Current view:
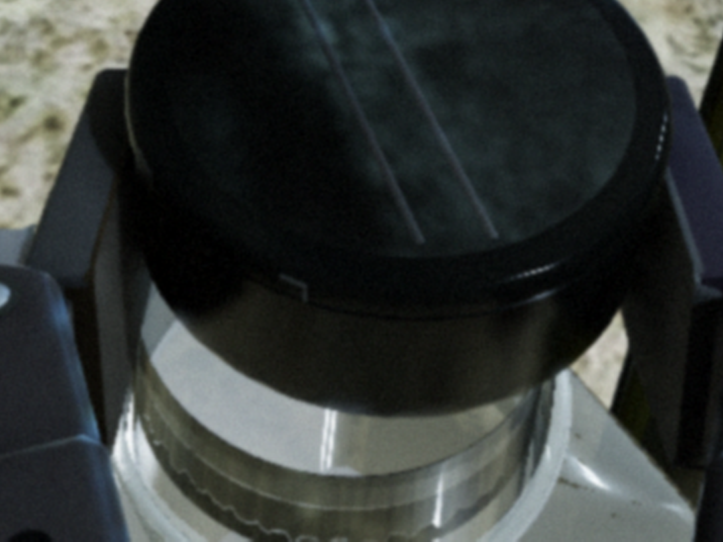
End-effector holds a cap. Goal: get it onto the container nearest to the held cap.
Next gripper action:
Shift the cap 4 mm to the left and 5 mm toward the viewer. Then push it straight on.
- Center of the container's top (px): (344, 282)
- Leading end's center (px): (387, 194)
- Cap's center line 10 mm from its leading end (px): (393, 131)
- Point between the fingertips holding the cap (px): (386, 131)
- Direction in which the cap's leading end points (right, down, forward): [-0.05, 0.77, 0.64]
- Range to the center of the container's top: 14.7 cm
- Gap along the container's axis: 9 mm
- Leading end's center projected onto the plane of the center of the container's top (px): (381, 246)
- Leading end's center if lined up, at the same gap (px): (349, 229)
